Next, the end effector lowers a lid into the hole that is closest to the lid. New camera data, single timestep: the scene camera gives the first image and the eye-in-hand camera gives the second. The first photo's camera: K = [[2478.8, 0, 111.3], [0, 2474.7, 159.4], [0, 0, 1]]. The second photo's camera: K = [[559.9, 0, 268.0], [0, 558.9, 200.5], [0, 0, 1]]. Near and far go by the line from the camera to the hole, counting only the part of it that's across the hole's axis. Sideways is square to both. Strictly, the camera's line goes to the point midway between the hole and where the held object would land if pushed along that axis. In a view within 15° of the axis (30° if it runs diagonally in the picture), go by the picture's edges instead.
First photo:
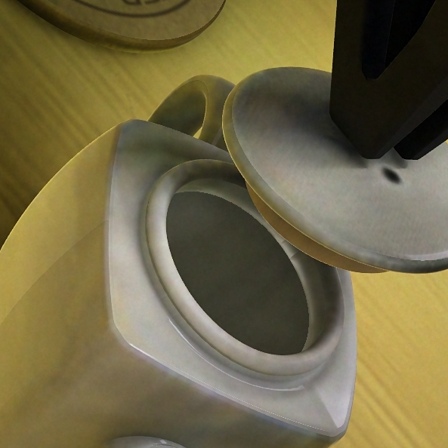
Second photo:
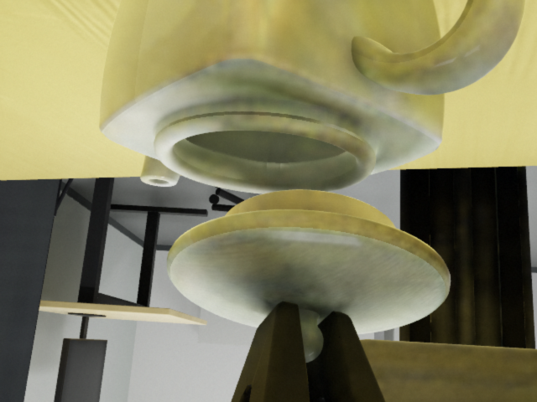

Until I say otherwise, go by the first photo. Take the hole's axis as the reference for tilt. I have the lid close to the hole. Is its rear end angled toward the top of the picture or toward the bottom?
Top

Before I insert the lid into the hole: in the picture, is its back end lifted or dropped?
Lifted

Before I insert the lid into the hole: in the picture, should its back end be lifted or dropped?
Dropped

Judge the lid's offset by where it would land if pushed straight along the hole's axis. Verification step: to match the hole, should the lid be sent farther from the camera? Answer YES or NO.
NO

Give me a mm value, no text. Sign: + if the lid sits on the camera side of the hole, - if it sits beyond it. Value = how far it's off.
-10
